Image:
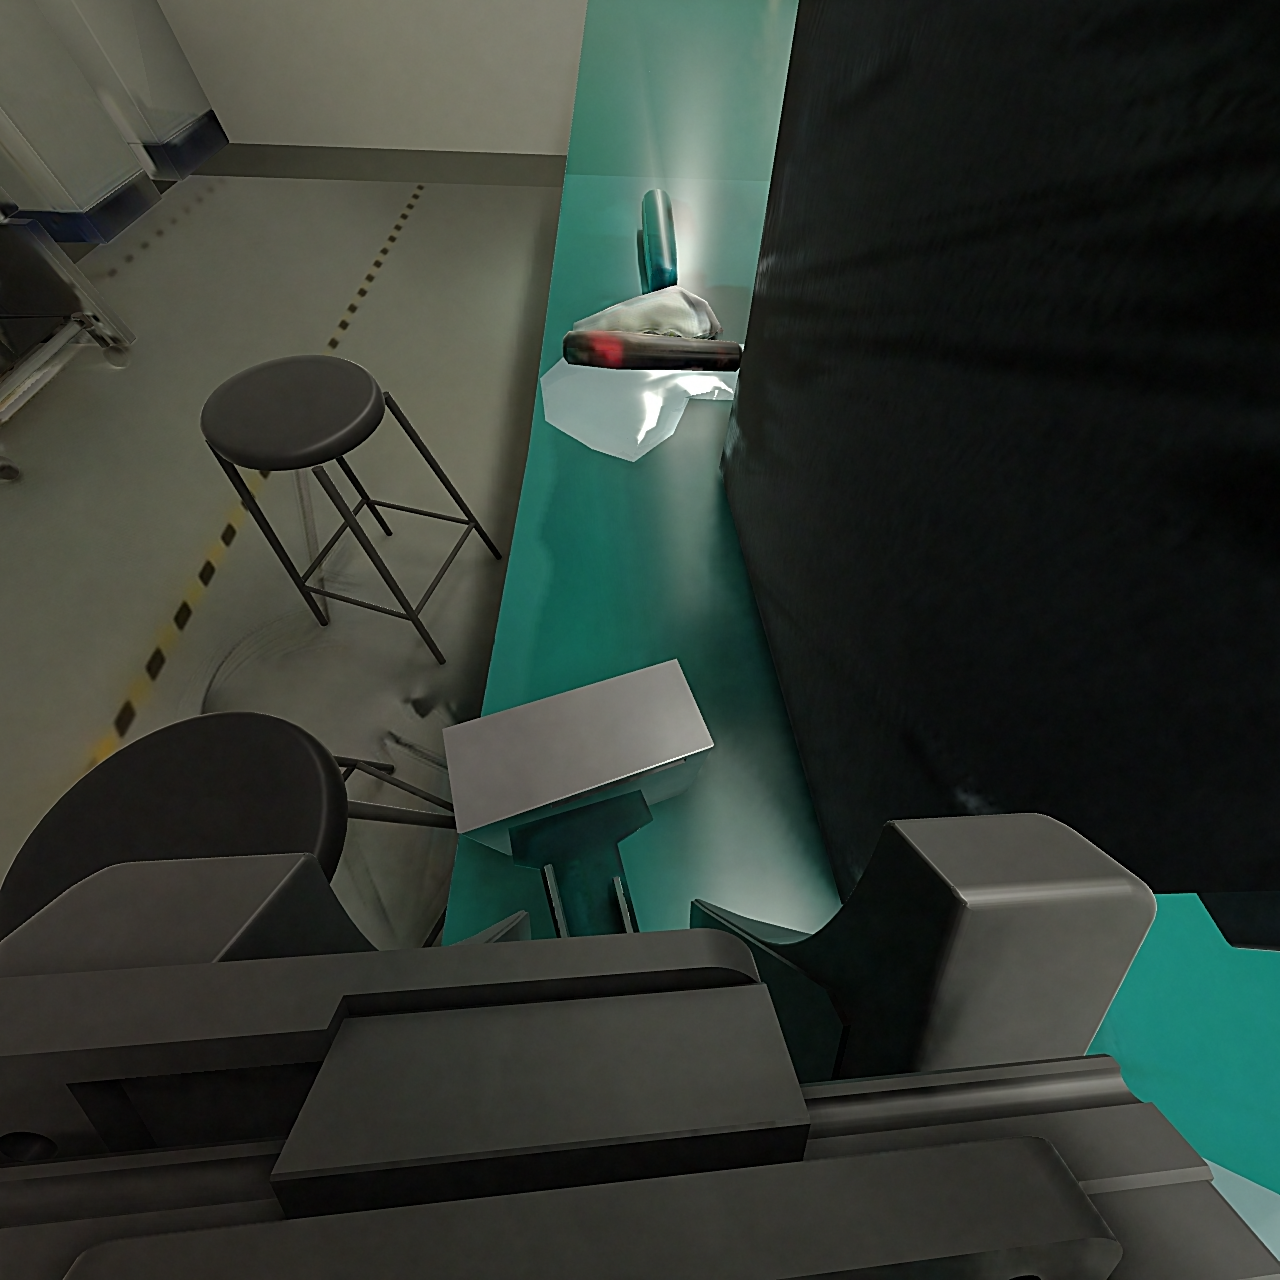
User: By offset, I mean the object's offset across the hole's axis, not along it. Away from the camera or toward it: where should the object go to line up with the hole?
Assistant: Away from it
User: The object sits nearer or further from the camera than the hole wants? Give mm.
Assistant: Nearer, 3 mm.
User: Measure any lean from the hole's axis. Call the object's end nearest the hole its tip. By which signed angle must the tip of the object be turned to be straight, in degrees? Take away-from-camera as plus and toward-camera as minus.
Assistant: -4°
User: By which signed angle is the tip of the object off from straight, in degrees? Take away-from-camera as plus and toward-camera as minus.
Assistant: +4°
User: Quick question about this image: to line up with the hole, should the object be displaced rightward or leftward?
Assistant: It should be displaced rightward.
